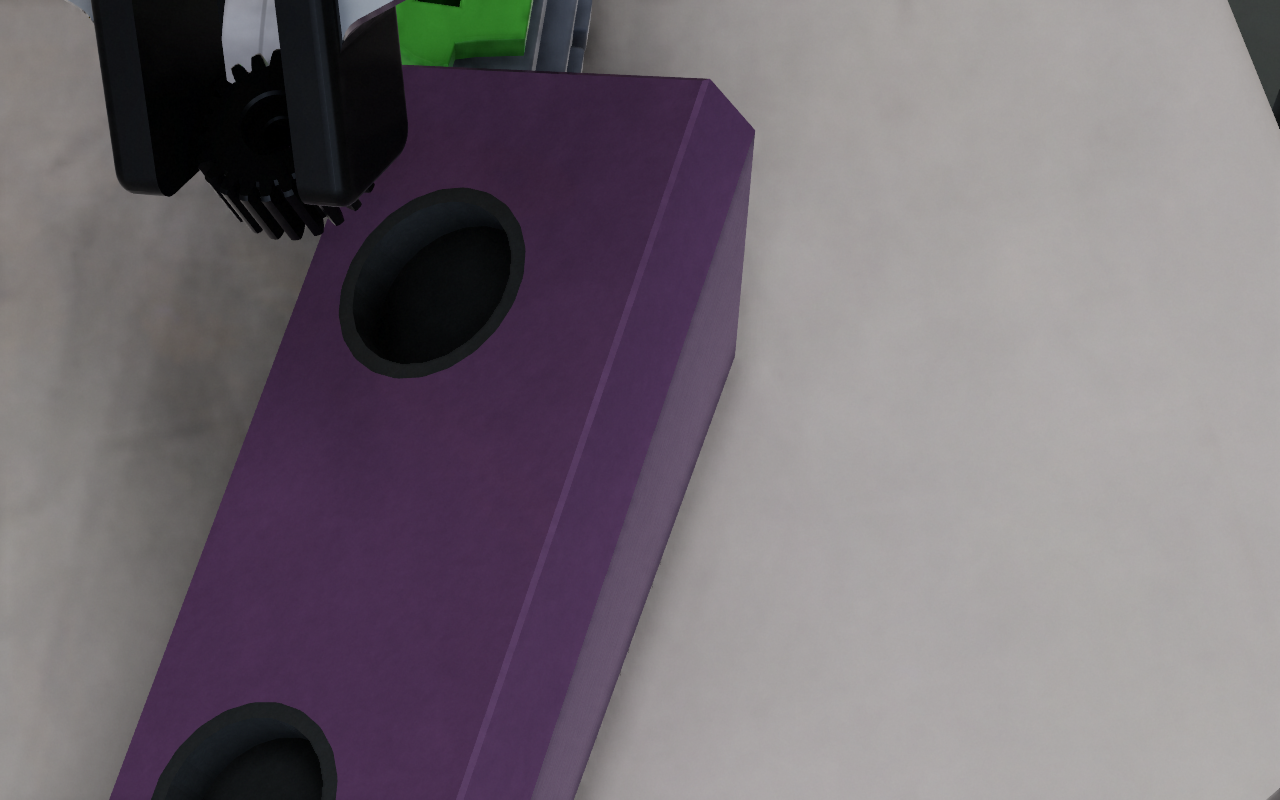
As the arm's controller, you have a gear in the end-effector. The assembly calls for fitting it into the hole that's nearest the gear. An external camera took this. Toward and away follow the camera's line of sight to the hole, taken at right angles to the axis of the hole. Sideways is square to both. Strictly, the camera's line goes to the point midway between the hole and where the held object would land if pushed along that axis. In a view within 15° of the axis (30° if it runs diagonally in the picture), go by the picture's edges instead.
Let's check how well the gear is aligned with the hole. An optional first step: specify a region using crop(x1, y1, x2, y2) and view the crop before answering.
crop(110, 0, 640, 530)
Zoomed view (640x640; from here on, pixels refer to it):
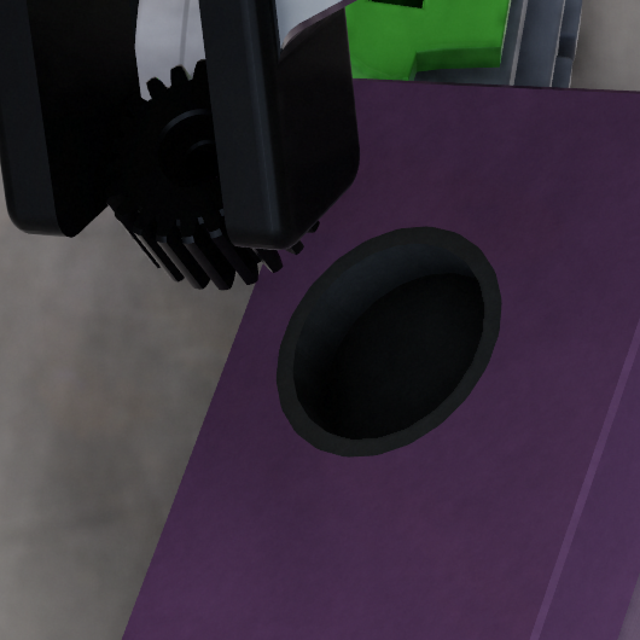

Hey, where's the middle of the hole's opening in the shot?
x=387, y=340

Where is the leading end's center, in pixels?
x=233, y=200

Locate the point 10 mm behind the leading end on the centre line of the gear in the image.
x=200, y=156

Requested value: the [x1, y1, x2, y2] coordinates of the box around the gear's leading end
[137, 110, 330, 292]

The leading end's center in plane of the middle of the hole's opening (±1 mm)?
no

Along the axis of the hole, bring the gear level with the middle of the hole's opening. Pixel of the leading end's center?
x=387, y=342

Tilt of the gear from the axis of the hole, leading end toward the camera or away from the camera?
away

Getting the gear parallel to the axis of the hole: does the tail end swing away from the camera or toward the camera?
away
